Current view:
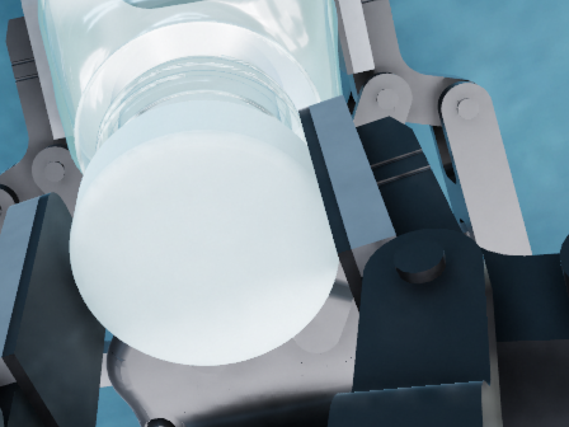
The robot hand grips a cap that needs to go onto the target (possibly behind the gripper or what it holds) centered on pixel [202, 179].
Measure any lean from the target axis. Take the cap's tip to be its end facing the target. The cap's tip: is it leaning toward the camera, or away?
away
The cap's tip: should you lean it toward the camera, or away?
toward
